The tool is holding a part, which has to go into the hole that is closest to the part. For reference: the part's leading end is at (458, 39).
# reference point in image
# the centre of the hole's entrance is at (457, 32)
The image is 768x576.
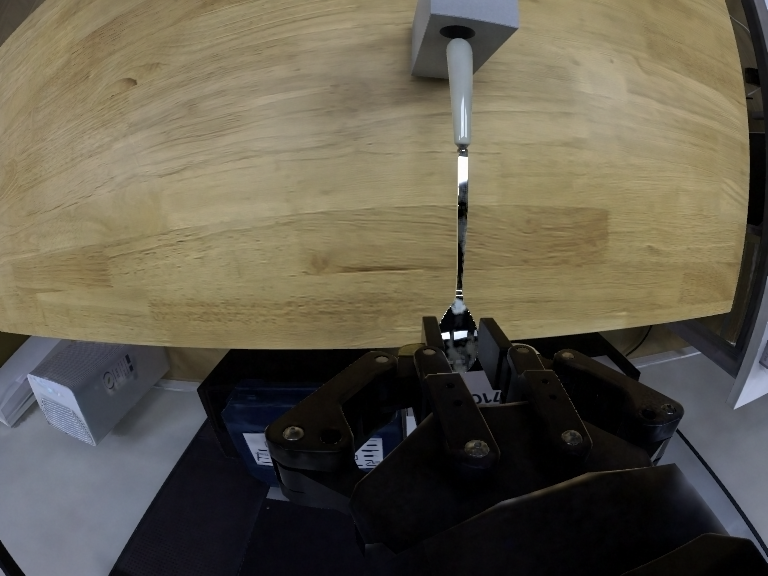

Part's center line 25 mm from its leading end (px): (460, 79)
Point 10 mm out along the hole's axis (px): (457, 48)
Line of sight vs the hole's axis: 64°
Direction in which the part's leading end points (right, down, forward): [0.01, -0.98, -0.22]
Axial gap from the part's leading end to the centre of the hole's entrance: 4 mm
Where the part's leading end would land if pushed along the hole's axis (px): (458, 33)
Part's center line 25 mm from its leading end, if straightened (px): (458, 80)
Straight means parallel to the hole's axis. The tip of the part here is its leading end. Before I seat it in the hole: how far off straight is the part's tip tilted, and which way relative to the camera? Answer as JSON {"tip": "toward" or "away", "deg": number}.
{"tip": "away", "deg": 6}
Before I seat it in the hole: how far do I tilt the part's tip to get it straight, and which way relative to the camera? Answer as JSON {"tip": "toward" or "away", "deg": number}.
{"tip": "toward", "deg": 6}
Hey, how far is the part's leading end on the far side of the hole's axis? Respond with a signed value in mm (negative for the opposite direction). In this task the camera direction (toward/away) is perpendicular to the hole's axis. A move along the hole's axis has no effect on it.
+2
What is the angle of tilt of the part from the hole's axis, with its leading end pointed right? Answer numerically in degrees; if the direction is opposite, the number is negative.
-3
